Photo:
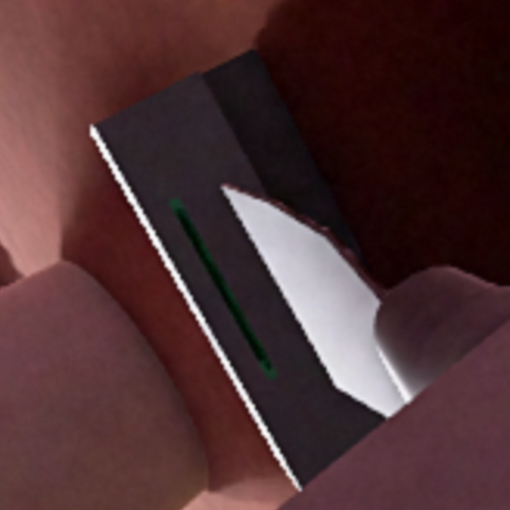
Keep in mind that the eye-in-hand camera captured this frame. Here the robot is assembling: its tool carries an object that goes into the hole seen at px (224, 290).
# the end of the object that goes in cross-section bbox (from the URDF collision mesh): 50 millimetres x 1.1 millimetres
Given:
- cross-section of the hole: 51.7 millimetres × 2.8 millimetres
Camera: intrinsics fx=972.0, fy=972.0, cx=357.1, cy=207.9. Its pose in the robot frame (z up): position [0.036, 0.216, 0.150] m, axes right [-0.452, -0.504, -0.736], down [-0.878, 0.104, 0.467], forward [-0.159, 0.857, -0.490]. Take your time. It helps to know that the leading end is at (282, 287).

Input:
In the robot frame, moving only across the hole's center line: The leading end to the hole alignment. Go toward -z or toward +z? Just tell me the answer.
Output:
+z
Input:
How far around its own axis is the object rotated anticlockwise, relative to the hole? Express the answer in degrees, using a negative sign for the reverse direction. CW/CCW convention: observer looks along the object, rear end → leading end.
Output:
1
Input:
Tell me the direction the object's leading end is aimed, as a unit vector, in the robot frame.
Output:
[-0.01, 0.96, -0.27]
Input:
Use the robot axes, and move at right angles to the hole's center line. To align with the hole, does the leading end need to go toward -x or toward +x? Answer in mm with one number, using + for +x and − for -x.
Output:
-6.2
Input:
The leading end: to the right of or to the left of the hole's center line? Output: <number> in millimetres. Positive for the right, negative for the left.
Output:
1.8
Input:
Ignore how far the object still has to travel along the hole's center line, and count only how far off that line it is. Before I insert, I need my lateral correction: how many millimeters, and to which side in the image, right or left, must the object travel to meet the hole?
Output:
1.8 mm, left
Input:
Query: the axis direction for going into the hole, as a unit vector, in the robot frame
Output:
[0.00, 0.96, -0.27]
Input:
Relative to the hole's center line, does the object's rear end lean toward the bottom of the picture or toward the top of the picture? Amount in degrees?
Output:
0 deg
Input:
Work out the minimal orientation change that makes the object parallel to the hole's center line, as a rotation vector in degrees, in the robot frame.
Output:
[0, 0, 0]
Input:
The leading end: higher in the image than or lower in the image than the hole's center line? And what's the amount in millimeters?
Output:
Higher, 8.0 mm
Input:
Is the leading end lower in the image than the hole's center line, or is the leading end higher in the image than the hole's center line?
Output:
Higher
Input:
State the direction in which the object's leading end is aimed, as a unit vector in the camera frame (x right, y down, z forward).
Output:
[-0.28, -0.02, 0.96]
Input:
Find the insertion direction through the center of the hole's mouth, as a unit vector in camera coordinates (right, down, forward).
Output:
[-0.28, -0.03, 0.96]
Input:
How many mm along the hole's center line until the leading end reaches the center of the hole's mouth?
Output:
Hard to tell from nearly end-on: roughly 63 to 91 mm. A side view would help.
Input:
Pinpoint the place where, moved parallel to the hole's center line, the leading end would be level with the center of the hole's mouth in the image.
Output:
(231, 261)
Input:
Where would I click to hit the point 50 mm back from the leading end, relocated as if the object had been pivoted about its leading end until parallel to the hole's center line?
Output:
(348, 320)
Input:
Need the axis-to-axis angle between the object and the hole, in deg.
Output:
0 deg
